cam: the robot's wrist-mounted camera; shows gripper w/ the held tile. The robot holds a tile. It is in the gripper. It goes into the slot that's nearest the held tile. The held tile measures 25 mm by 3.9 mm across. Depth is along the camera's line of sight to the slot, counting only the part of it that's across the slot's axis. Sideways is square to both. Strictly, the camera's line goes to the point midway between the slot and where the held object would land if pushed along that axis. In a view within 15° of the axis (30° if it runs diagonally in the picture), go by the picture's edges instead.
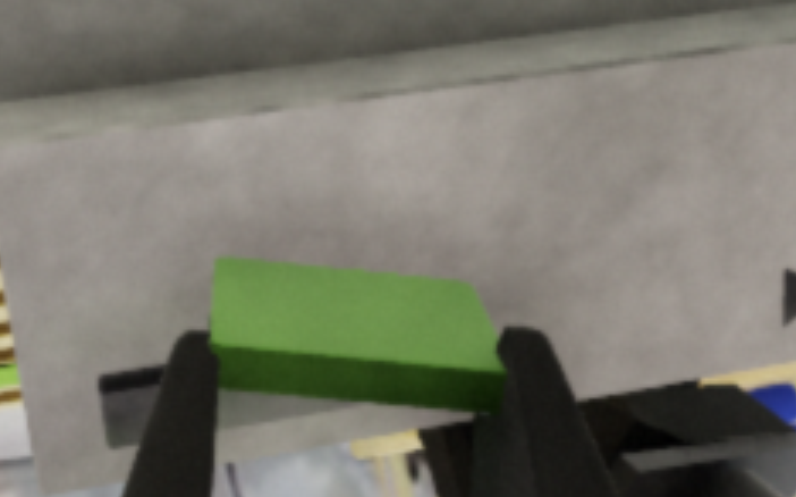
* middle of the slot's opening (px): (242, 389)
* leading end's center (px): (342, 286)
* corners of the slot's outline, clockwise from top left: (96, 375), (374, 330), (380, 402), (107, 450)
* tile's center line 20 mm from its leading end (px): (357, 359)
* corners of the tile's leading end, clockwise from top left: (214, 254), (471, 280), (465, 318), (210, 292)
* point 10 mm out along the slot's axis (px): (257, 428)
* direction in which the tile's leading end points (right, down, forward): [-0.08, -0.29, 0.95]
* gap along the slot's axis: 11.2 mm
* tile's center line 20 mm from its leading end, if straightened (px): (394, 362)
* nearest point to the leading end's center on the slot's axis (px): (260, 433)
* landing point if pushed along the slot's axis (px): (318, 252)
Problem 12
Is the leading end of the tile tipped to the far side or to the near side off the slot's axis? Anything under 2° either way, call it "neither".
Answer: far side
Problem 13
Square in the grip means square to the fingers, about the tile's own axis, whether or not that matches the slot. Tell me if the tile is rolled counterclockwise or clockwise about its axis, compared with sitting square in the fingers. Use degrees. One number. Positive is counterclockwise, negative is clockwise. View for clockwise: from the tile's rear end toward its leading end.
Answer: -2.2
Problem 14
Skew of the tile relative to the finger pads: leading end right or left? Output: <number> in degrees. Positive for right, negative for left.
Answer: 0.2
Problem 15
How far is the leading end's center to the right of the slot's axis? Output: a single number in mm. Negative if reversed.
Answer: 13.7
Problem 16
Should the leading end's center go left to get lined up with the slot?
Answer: yes
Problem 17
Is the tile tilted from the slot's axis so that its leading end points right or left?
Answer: right
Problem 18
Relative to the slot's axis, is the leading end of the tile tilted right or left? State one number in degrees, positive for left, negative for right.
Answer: -7.4
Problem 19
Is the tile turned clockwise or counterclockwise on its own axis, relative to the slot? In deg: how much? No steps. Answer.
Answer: clockwise, 12.4°
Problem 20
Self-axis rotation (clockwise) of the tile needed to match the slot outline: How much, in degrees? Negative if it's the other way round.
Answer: -12.4
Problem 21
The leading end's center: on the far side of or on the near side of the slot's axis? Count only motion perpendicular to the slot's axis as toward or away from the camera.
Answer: near side
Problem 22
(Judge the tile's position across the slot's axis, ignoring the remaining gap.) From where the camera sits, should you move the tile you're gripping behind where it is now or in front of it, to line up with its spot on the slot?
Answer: Behind
